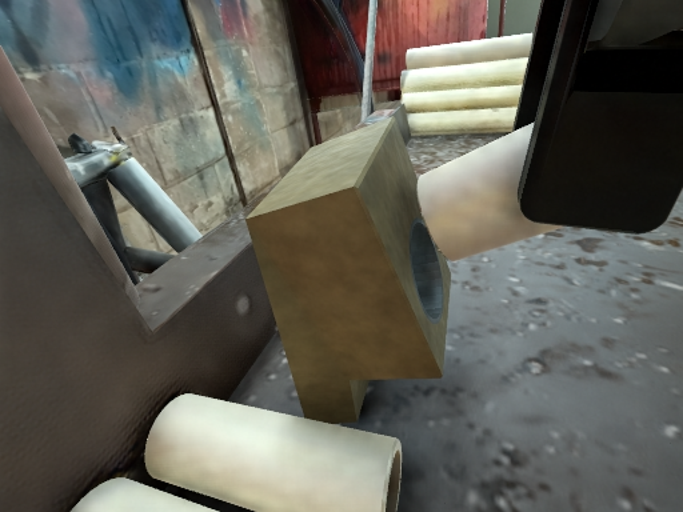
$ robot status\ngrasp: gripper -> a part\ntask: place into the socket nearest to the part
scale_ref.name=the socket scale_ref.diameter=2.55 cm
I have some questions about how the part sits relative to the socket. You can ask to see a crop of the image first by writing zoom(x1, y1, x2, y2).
zoom(270, 60, 580, 370)
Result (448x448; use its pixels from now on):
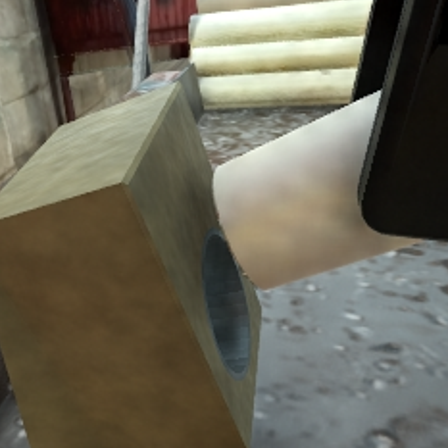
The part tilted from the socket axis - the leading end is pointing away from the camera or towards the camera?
Away
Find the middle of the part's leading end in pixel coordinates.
(242, 228)
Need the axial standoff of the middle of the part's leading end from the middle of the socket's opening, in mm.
6 mm
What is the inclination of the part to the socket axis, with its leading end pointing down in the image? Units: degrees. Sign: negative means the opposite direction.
8
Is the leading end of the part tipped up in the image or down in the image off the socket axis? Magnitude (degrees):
Down, 8°
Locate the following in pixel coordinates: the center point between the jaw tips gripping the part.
(430, 191)
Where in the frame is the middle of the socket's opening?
(228, 302)
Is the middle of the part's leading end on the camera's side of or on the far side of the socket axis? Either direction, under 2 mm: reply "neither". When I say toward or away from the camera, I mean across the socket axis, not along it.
Camera's side
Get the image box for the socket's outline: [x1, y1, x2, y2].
[204, 234, 248, 373]
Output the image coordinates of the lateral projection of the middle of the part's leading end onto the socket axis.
(263, 297)
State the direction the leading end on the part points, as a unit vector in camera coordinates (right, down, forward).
[-0.79, 0.31, 0.53]
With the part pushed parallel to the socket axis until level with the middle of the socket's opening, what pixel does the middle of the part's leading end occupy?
(206, 236)
